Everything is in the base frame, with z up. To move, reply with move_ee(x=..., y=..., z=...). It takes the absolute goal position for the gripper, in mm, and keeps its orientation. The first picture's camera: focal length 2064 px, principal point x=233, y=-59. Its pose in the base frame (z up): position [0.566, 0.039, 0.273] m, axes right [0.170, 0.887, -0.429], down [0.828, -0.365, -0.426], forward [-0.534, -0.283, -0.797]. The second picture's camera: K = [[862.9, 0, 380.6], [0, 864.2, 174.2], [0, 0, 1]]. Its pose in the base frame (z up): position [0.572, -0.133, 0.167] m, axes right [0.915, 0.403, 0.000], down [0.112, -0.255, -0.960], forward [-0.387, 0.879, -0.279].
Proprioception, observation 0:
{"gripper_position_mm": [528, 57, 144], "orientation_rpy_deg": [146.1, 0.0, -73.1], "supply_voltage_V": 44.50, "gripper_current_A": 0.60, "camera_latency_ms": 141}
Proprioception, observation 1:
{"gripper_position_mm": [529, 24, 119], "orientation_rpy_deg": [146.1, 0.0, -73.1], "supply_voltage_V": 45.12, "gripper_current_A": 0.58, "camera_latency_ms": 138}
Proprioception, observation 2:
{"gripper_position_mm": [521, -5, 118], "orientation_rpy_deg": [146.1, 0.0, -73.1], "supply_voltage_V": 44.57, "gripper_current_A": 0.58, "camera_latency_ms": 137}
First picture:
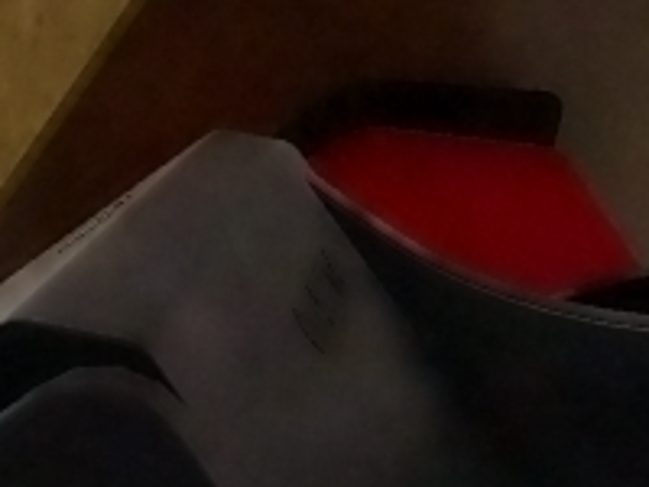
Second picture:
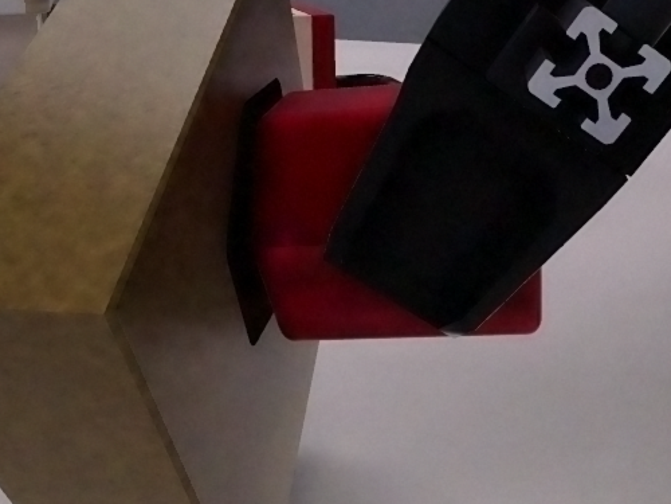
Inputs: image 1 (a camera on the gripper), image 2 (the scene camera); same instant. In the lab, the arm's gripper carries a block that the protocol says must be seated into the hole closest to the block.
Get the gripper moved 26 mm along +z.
move_ee(x=521, y=-5, z=144)
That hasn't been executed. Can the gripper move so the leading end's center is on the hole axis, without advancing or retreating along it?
move_ee(x=521, y=-4, z=119)
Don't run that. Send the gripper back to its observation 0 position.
move_ee(x=528, y=57, z=144)
